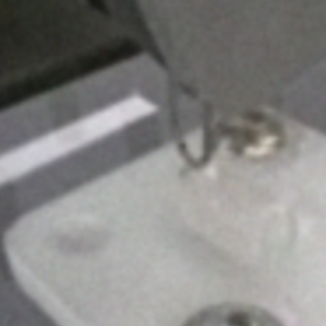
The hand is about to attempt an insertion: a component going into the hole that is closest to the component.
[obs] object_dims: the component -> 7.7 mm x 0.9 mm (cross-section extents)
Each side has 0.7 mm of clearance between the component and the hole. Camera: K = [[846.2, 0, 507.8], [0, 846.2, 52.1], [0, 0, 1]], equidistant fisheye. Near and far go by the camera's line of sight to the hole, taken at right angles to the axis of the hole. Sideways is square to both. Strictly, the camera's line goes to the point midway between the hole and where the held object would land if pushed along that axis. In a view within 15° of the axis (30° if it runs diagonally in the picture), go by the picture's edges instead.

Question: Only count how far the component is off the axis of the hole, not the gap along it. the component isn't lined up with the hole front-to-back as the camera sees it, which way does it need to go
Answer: back, away from the camera

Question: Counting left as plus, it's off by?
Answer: 4.3 mm

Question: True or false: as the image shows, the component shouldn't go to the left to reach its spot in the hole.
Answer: True

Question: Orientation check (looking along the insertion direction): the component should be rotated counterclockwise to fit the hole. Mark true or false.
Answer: True

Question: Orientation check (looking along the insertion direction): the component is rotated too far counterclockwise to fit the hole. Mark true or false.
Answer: False
